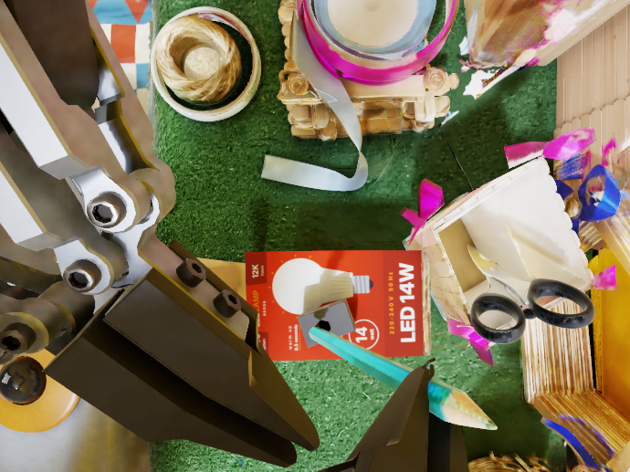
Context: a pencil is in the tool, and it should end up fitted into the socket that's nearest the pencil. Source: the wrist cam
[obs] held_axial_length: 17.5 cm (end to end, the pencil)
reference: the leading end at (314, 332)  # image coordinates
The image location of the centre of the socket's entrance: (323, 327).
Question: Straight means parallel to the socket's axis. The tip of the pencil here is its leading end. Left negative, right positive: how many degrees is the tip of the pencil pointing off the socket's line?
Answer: -16°

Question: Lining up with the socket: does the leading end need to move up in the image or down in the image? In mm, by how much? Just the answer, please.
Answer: 1.0 mm up

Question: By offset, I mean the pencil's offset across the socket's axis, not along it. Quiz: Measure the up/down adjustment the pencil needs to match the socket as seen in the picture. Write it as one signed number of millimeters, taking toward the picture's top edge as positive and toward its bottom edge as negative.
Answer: +1.0 mm

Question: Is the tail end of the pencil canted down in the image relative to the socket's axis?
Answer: no
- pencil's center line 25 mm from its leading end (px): (324, 337)
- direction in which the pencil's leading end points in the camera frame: [-0.24, 0.05, 0.97]
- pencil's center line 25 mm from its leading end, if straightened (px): (310, 339)
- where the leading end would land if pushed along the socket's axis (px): (316, 329)
